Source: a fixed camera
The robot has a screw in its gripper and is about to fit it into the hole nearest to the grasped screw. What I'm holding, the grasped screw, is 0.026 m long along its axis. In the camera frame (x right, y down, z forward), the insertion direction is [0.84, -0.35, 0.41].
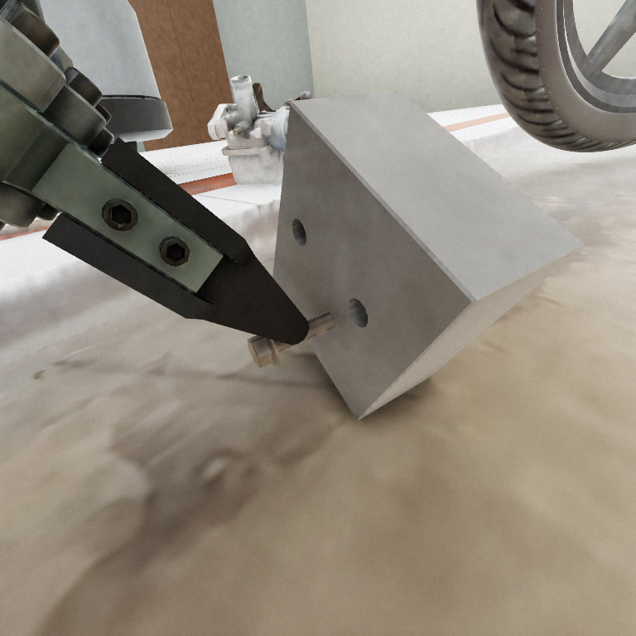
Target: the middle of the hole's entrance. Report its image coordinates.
(357, 312)
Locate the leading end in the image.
(331, 319)
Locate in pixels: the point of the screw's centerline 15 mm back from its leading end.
(289, 337)
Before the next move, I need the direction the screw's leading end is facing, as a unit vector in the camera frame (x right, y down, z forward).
[0.85, -0.36, 0.40]
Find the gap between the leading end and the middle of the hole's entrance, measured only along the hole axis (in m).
0.0036
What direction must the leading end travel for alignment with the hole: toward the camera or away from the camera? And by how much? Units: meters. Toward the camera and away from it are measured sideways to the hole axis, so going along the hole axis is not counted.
0.0100 m toward
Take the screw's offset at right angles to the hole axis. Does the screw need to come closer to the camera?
Yes.
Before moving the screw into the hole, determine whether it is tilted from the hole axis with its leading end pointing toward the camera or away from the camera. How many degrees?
1° toward
